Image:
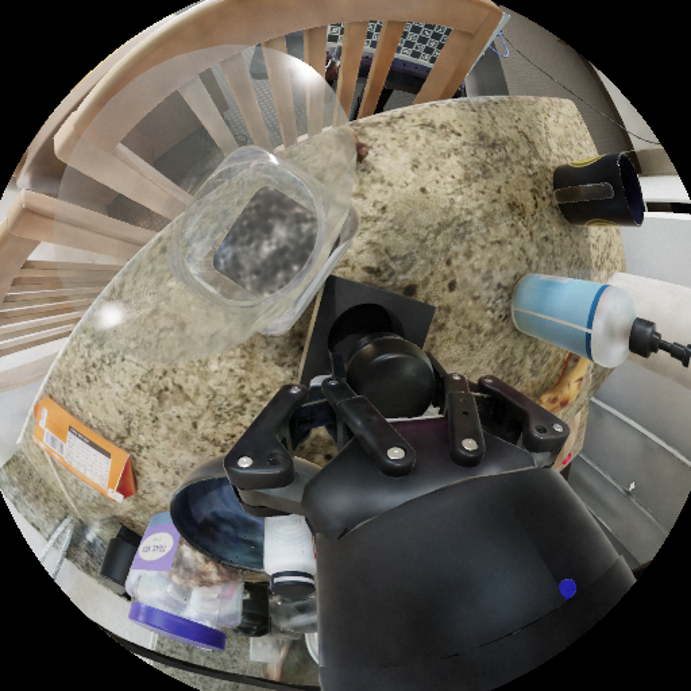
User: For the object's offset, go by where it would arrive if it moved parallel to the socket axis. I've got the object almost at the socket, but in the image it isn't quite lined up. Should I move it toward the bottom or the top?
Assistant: top
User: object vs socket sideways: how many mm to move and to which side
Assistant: 9.2 mm, left
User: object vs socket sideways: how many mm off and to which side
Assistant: 9.2 mm, right
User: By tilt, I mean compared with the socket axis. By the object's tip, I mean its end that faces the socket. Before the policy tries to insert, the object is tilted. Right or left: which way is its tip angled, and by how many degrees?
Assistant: Right, 6 degrees
